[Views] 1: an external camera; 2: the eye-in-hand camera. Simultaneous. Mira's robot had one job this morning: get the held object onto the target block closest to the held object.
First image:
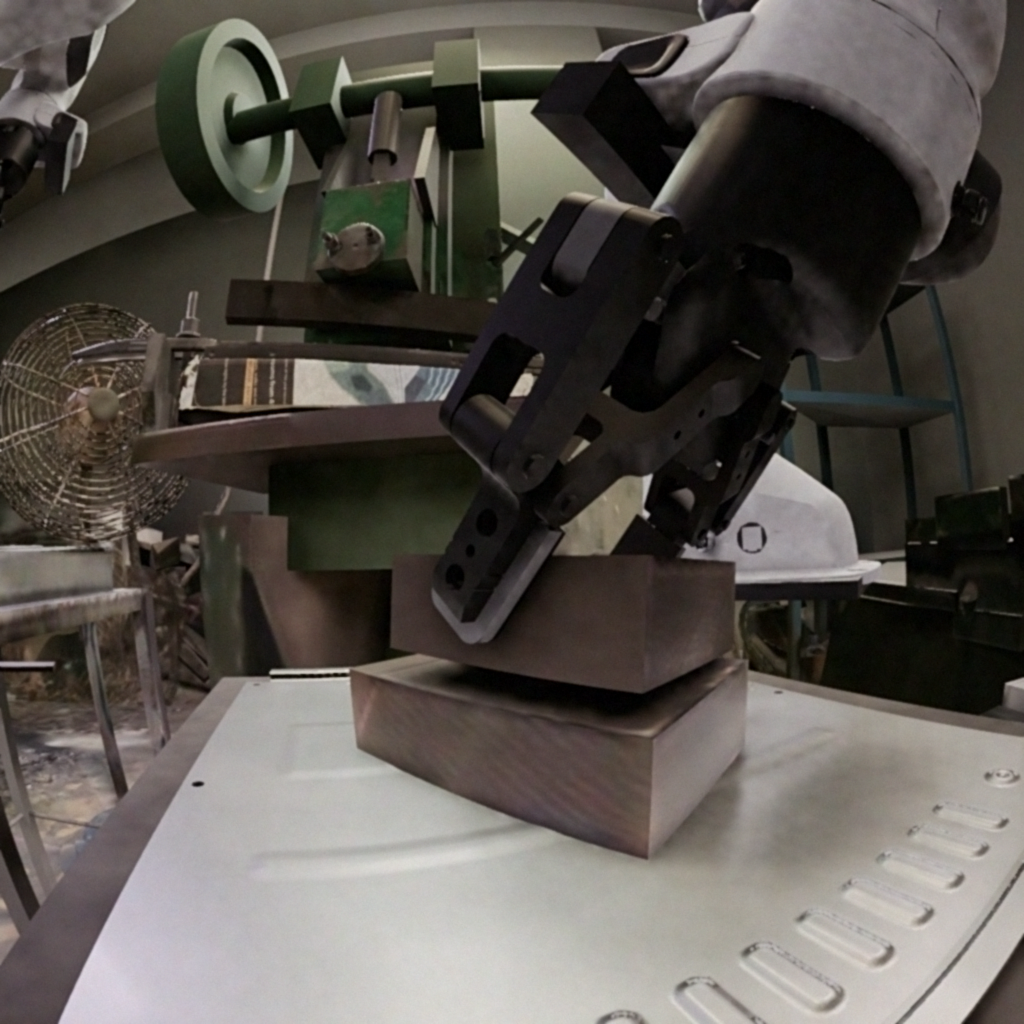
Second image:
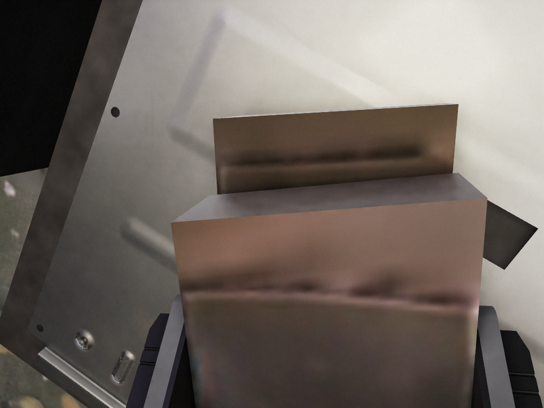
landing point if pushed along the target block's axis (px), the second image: [331, 302]
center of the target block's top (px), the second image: [325, 282]
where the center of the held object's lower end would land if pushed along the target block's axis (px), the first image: [562, 671]
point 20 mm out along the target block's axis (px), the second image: [314, 309]

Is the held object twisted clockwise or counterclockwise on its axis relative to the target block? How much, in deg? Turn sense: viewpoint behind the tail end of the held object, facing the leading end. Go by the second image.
counterclockwise, 1°
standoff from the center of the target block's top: 6.4 mm
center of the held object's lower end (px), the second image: [329, 310]
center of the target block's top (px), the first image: [541, 670]

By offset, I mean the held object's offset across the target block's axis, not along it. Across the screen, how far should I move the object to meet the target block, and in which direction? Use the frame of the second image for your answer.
4.3 mm to the left
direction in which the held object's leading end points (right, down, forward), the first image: [-0.03, 0.99, -0.11]

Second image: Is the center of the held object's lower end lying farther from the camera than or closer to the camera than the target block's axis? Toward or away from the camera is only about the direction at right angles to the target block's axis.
farther

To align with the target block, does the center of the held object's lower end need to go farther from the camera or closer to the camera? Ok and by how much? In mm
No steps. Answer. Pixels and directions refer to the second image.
closer, 5.9 mm
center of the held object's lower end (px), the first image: [561, 652]
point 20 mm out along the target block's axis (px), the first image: [539, 610]
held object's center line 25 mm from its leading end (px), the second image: [322, 355]

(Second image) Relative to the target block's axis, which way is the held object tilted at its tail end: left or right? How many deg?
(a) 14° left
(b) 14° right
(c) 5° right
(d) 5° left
c

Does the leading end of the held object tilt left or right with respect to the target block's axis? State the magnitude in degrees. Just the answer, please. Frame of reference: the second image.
left, 5°
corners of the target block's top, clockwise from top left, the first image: [344, 667], [490, 637], [750, 658], [653, 740]
